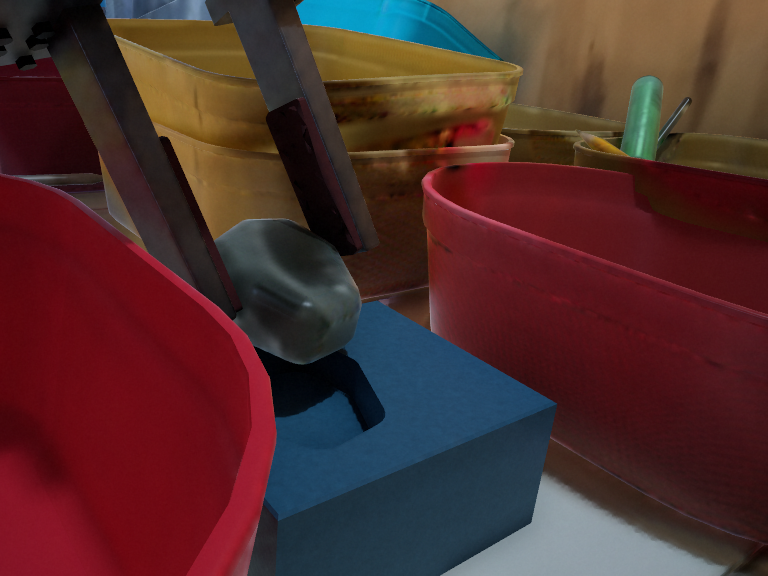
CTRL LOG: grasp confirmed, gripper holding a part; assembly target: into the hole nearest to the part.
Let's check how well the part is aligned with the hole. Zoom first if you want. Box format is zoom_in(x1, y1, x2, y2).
zoom_in(180, 150, 520, 490)
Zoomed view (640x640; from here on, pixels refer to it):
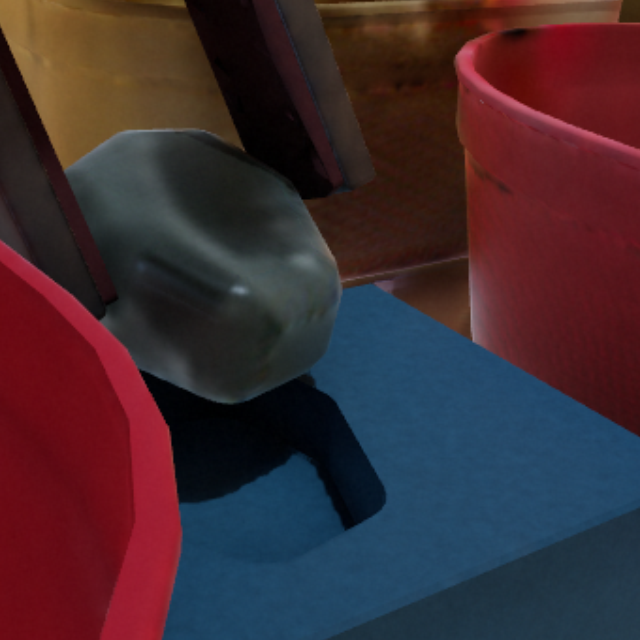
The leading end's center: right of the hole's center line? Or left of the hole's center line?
left
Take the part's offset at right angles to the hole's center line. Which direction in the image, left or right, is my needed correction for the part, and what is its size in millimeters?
Right, 5.5 mm
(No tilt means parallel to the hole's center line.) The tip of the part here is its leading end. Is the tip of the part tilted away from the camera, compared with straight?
Yes
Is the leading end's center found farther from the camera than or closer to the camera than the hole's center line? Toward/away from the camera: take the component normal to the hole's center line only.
farther
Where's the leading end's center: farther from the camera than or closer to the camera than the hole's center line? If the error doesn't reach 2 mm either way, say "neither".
farther
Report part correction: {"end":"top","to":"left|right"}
{"end":"top","to":"left"}
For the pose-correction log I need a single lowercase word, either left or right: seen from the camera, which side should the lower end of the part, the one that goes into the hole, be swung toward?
right
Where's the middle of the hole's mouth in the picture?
[228, 441]
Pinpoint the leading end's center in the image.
[190, 307]
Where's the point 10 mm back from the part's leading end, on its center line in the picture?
[203, 244]
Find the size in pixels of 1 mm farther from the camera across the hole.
4.3
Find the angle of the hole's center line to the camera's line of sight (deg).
60
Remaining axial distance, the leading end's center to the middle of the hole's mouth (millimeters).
6.1 mm
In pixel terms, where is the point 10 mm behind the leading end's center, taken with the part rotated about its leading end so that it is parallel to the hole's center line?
[193, 237]
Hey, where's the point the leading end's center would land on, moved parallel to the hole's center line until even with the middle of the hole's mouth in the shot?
[188, 349]
